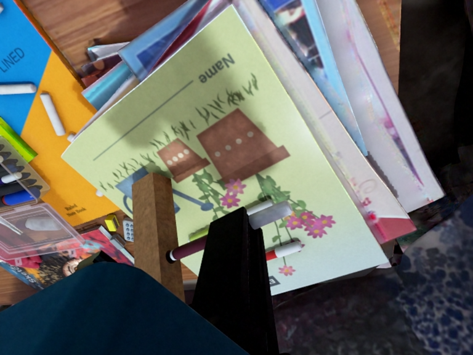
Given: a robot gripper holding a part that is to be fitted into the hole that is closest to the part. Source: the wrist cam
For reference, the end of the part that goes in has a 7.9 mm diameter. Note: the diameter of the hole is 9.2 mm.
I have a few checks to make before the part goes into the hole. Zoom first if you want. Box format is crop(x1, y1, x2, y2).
crop(130, 190, 230, 290)
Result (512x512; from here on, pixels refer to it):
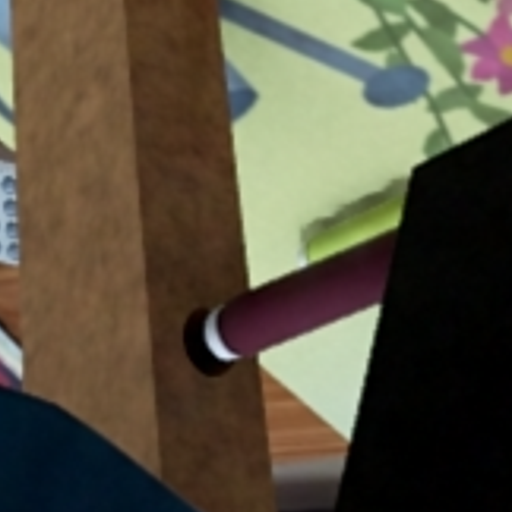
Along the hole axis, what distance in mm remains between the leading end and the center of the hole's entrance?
2.5 mm
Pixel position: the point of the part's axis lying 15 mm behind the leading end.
x=304, y=300
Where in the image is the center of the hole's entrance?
x=210, y=341
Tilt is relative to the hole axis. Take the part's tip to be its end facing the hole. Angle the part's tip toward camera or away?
away
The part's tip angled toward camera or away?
toward
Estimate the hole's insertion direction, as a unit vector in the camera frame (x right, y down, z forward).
[-0.81, 0.42, 0.41]
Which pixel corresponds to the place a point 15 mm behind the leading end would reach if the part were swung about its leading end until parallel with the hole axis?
x=300, y=301
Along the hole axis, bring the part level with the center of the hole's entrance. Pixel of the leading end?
x=201, y=343
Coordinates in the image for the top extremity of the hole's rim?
x=198, y=307
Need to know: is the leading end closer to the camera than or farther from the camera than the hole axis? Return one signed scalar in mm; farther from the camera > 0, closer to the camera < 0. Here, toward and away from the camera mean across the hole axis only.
-1.7
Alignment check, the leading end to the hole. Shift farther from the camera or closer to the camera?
Farther
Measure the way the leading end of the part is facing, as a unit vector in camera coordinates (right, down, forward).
[-0.84, 0.42, 0.35]
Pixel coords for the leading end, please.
x=214, y=337
